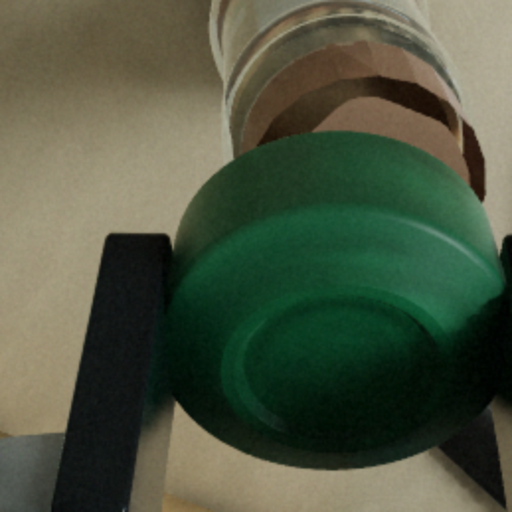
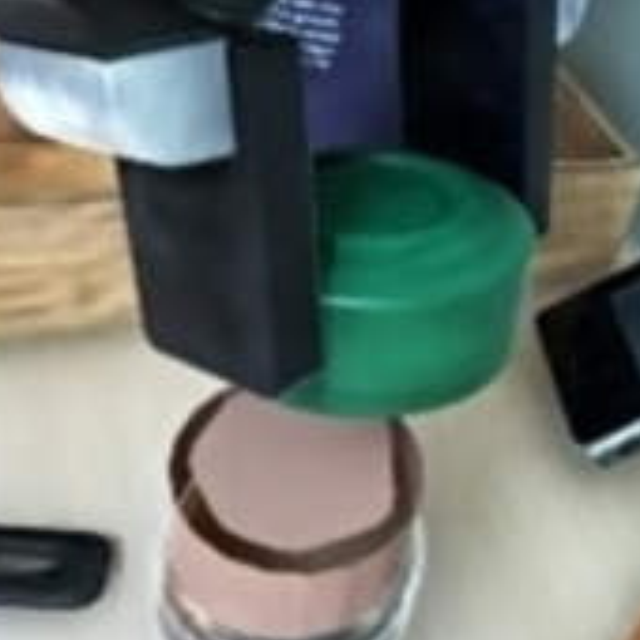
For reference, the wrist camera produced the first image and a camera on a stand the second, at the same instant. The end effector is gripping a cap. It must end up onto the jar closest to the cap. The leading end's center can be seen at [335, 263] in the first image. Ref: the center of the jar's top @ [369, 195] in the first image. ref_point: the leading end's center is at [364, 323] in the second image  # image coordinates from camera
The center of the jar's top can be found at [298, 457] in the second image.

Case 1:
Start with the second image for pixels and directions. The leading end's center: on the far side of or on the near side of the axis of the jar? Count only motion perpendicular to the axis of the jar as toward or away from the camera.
Far side

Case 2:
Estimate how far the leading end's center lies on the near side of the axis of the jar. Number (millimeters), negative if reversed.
-4.7

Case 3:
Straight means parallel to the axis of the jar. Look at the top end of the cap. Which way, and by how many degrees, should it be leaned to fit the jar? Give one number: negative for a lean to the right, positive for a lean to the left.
-6°

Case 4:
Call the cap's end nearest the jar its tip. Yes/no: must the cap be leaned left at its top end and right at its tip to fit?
no

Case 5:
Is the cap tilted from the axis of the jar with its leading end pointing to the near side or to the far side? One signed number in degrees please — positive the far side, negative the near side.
-10
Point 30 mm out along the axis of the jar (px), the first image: [399, 301]
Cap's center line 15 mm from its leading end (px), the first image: [337, 346]
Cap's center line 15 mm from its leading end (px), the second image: [369, 220]
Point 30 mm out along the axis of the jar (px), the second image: [320, 300]
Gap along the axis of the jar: 23.1 mm
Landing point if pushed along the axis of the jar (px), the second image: [343, 437]
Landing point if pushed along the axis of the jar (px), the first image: [320, 186]

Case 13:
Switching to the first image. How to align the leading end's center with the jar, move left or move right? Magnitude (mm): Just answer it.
Right, 6.7 mm

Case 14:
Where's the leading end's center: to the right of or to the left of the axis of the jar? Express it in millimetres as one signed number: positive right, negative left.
-6.7
